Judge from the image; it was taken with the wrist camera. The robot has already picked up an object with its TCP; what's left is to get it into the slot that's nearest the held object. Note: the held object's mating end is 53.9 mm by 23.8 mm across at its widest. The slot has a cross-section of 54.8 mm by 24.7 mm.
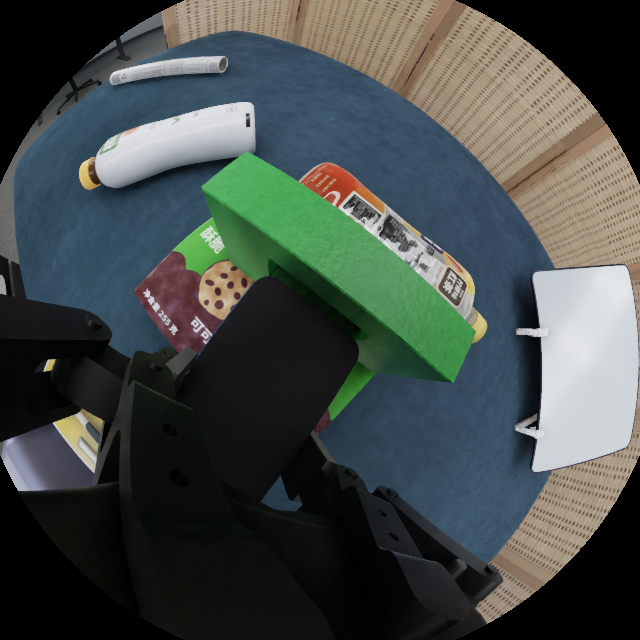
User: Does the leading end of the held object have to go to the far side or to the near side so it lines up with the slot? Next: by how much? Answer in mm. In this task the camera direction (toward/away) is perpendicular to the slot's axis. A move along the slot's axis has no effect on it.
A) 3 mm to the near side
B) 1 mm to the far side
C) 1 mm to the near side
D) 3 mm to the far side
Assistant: D
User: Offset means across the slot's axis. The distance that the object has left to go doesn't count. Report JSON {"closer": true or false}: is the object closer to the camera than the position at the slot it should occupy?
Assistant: {"closer": true}
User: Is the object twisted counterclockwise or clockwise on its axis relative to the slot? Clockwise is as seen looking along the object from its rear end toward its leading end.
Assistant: Clockwise
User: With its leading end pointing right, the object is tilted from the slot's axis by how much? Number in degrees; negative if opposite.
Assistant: -2
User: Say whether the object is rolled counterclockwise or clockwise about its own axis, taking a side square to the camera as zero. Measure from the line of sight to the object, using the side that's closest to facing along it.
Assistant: Clockwise
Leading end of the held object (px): [311, 310]
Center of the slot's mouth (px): [315, 303]
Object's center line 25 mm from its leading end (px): [278, 358]
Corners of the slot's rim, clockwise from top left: [267, 256], [372, 338], [353, 341], [268, 275]
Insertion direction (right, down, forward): [0.58, -0.78, 0.23]
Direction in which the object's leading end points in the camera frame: [0.55, -0.80, 0.24]
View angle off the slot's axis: 74°
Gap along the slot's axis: 4 mm
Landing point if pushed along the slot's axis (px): [317, 302]
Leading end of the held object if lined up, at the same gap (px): [309, 310]
